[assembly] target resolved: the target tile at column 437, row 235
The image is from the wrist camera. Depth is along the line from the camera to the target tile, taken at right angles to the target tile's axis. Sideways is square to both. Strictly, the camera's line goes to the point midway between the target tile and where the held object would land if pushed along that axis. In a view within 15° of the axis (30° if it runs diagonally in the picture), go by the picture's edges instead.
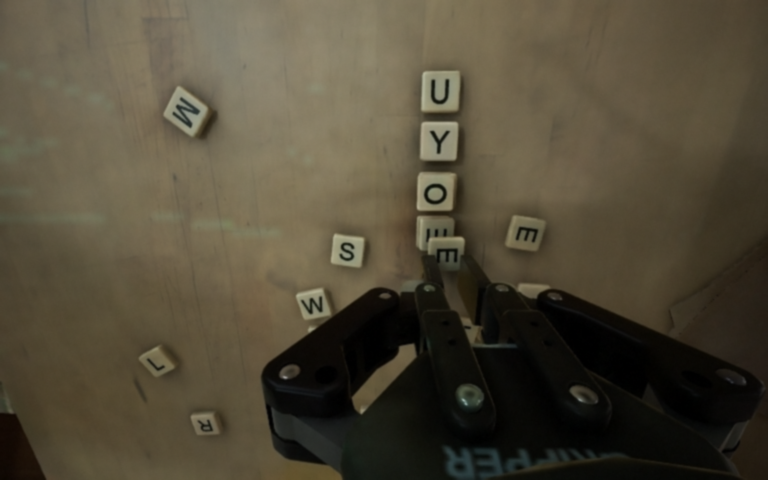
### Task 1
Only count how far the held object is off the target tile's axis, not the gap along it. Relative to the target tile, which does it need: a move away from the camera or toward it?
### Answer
toward
